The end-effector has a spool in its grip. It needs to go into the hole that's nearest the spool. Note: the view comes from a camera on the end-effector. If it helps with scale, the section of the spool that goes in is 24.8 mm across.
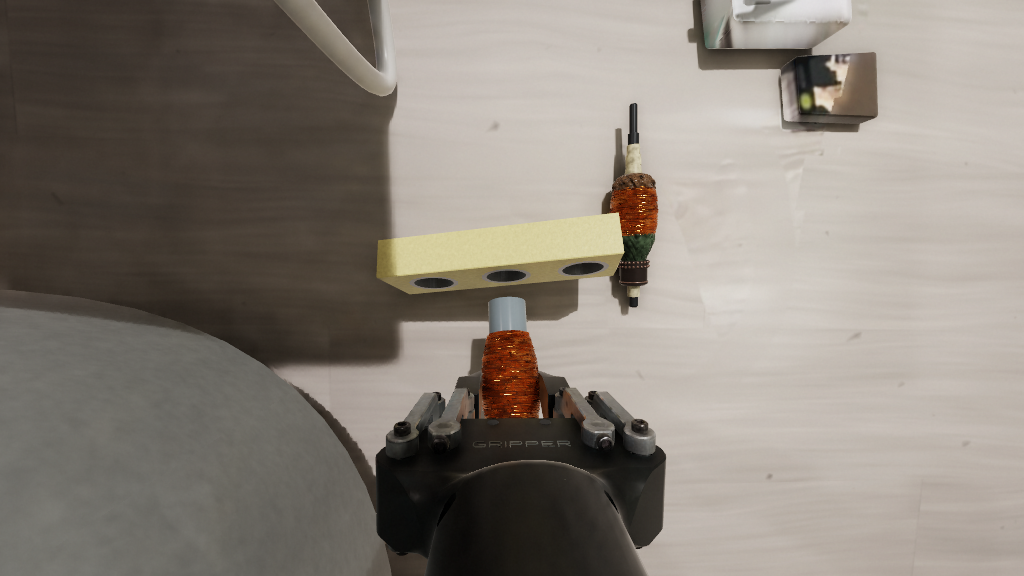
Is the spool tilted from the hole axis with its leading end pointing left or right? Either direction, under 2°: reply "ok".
ok

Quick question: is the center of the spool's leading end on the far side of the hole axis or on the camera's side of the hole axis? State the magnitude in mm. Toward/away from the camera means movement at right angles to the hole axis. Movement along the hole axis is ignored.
Unclear from this view: probably between 5.0 mm to the camera's side and 6.0 mm to the far side. I'd look again from closer, or from another side.

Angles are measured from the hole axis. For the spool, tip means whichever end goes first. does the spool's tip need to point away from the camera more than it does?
no

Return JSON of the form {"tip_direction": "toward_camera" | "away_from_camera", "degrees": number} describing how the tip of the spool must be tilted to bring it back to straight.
{"tip_direction": "toward_camera", "degrees": 5}

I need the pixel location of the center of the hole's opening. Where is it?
(506,276)

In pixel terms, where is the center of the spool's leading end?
(506,302)

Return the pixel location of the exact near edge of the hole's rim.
(506,270)

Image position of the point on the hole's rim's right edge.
(526,275)

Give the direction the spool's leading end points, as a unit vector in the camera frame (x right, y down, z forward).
[-0.05, -0.94, 0.33]

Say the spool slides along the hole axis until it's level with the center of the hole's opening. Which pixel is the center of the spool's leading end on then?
(505,276)

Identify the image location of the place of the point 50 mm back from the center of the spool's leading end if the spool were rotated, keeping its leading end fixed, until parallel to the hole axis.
(510,379)

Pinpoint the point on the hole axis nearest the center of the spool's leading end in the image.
(507,302)
